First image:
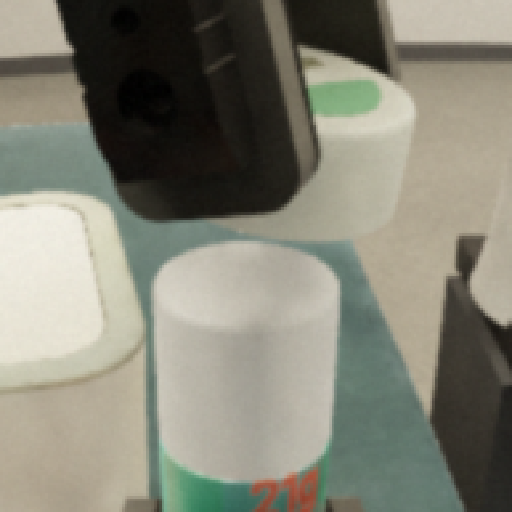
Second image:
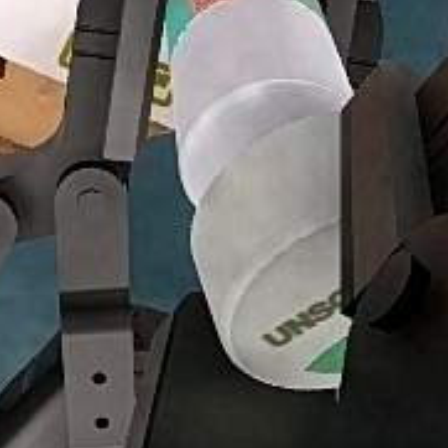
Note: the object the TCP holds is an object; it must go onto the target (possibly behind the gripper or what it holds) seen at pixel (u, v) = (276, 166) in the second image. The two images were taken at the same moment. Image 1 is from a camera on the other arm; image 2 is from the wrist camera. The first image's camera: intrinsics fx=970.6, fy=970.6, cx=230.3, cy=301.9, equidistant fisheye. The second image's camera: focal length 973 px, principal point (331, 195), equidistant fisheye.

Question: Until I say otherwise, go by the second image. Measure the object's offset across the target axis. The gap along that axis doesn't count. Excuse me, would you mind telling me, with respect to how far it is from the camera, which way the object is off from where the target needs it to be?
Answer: Too near the camera
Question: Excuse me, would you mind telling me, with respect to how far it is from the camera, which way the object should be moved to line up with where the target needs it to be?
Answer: Farther from the camera
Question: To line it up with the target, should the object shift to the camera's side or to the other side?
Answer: the other side
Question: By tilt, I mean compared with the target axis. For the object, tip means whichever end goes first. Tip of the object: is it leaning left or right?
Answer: Left.
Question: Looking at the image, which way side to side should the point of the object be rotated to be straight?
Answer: Right
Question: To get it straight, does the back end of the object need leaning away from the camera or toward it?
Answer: Toward the camera
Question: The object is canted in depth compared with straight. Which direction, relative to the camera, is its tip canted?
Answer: Toward the camera
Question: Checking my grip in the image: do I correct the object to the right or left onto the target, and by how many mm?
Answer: Left, 4.1 mm
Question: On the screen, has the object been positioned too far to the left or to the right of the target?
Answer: It has been positioned too far to the right.
